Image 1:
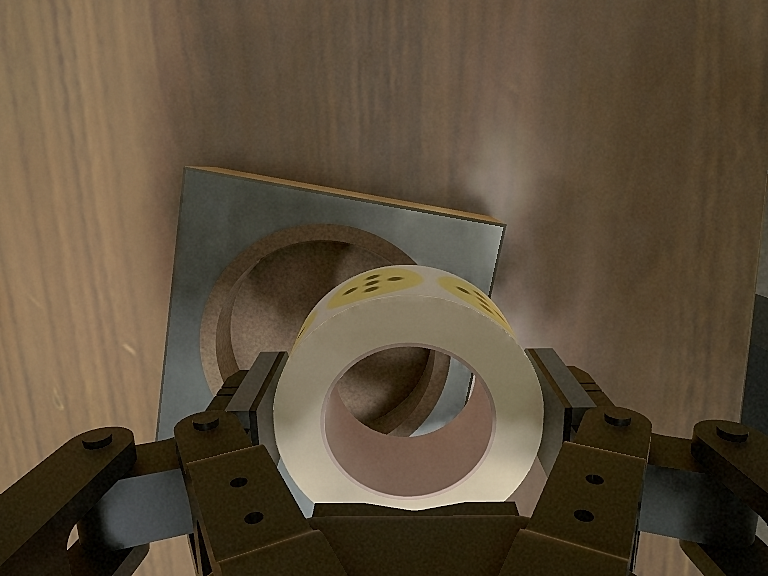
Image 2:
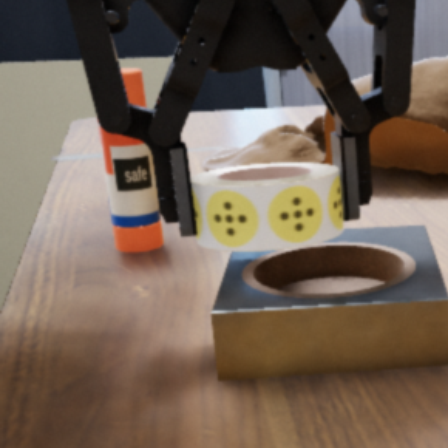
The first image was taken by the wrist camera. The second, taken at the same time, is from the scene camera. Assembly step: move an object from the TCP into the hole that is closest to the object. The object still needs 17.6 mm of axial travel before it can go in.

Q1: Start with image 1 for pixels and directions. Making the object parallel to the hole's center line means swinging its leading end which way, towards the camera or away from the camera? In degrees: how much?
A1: 5° away
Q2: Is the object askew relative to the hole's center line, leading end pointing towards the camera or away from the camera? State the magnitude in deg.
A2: 5° towards
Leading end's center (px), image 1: [405, 374]
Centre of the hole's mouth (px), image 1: [325, 349]
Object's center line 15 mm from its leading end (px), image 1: [406, 399]
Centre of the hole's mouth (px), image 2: [330, 267]
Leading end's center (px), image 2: [271, 235]
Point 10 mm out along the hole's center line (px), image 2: [328, 246]
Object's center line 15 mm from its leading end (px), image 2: [268, 201]
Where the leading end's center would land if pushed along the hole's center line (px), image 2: [274, 272]
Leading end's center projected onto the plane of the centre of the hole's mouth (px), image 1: [404, 354]
